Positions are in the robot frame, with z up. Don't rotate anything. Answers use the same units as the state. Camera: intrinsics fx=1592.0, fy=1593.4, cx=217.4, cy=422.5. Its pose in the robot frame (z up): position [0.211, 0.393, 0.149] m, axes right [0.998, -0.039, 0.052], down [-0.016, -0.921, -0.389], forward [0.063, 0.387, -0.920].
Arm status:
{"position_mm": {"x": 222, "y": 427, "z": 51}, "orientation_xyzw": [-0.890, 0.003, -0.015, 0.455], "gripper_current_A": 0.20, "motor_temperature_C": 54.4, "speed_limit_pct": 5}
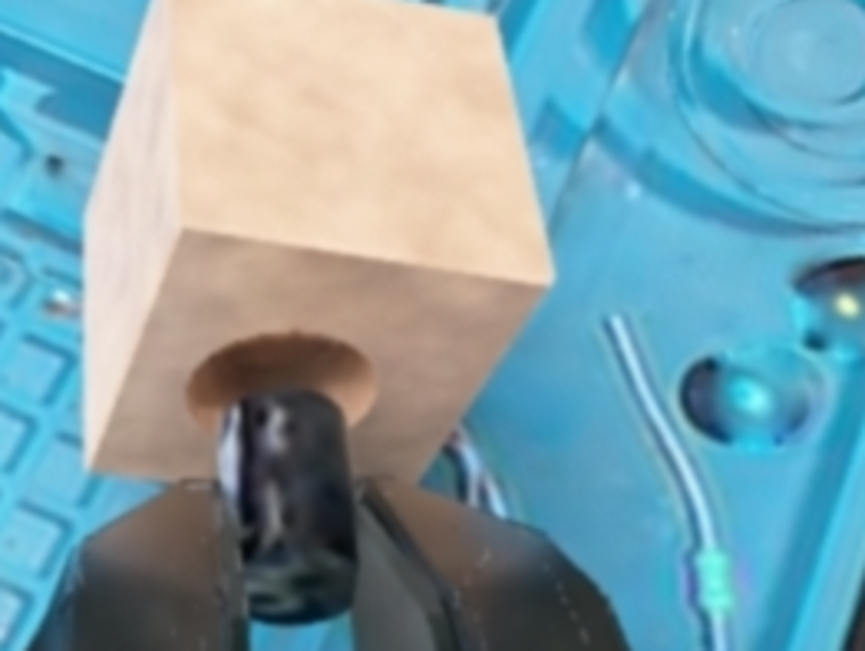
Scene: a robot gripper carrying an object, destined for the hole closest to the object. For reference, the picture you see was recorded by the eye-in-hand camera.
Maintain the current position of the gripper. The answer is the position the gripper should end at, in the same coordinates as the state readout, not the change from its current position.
{"x": 222, "y": 427, "z": 51}

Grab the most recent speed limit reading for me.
5%

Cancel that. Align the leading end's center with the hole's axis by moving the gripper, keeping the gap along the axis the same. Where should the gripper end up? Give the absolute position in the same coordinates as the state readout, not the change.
{"x": 222, "y": 427, "z": 51}
